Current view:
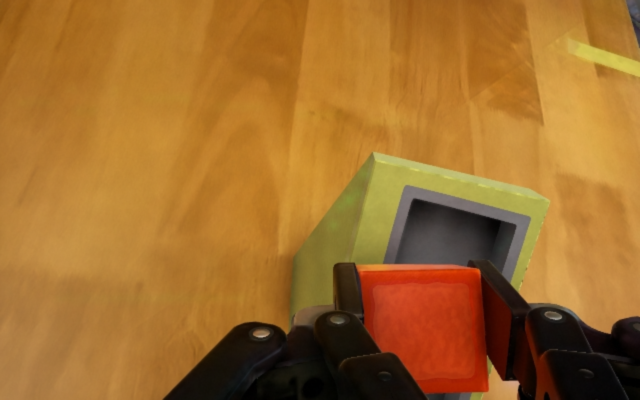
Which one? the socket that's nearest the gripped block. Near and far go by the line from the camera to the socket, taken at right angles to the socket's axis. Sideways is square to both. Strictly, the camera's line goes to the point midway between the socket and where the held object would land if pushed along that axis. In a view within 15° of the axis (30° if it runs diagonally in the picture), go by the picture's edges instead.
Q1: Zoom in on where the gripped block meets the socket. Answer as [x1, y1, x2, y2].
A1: [220, 50, 570, 400]
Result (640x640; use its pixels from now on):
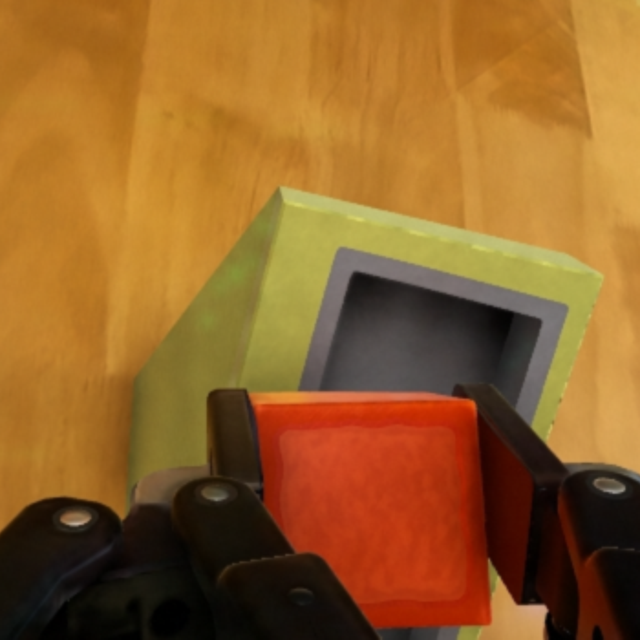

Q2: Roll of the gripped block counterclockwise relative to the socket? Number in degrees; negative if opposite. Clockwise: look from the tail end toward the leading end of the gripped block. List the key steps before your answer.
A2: Across its leading end, its midline runs from (335, 390) to (342, 588)
Matched to the socket, that would run from (359, 393) to (317, 585)
So it's rolled about 15° counterclockwise
Answer: 15

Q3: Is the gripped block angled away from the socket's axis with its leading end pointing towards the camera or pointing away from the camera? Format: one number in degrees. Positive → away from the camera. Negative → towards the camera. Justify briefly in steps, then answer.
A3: Leading end at (338, 488)
20 mm back along its center line: (360, 504)
If it were straight, that would be at (350, 540)
The difference has a component of 27.9 px towards the camera
At about 5.34 px/mm, that's 27.9 / 5.34 = 5.2 mm
Its tail end leans asin(5.2 / 20) = 15° that way, so its leading end points away from the camera
Answer: 15

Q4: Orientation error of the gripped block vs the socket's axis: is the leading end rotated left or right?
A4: left

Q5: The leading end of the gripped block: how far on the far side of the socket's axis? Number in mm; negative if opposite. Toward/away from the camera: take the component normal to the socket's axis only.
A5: 5.9

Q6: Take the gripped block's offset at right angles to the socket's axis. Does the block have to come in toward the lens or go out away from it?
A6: in

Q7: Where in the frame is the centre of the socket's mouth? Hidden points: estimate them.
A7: (420, 385)

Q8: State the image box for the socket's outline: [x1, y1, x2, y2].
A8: [300, 270, 546, 496]

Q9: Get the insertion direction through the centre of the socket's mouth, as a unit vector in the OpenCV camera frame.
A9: [0.07, -0.22, 0.97]

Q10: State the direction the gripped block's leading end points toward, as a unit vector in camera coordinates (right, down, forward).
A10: [-0.02, 0.09, 1.00]

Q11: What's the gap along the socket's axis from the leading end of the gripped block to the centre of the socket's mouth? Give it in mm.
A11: 21.7 mm

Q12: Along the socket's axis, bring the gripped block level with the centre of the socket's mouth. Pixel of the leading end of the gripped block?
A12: (329, 443)

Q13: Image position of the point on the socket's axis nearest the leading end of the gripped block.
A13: (441, 424)

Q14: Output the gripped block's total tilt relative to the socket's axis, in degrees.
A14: 19°

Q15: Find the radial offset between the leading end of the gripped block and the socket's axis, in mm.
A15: 23.3 mm
